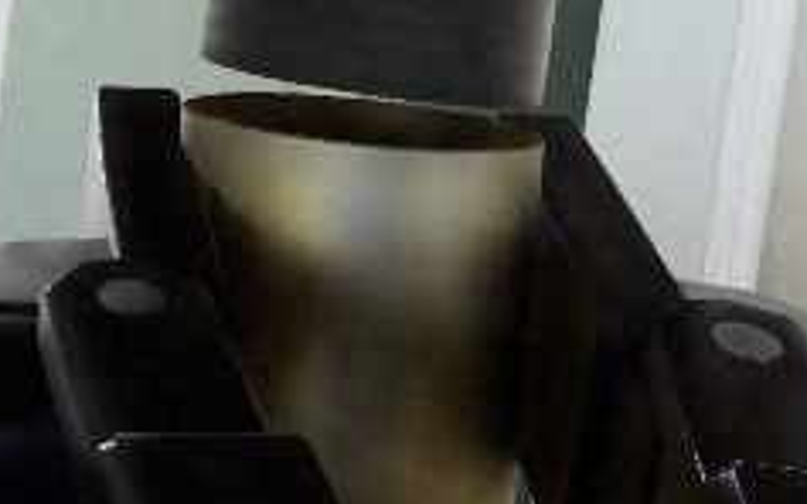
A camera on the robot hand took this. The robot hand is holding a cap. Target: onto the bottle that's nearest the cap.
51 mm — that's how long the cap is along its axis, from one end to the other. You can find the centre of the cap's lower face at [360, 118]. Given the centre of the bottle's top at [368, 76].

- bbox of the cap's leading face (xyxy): [183, 91, 544, 150]
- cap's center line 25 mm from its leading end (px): [333, 408]
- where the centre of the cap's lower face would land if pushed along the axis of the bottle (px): [365, 79]
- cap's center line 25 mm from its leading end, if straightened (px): [321, 407]
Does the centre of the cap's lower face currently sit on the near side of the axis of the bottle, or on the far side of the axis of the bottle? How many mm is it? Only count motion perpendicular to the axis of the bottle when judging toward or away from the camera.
Hard to tell from this view: probably between 10.0 mm to the near side and 2.0 mm to the far side. I'd look again from closer, or from another side.
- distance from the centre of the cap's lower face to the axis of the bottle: 2.2 mm
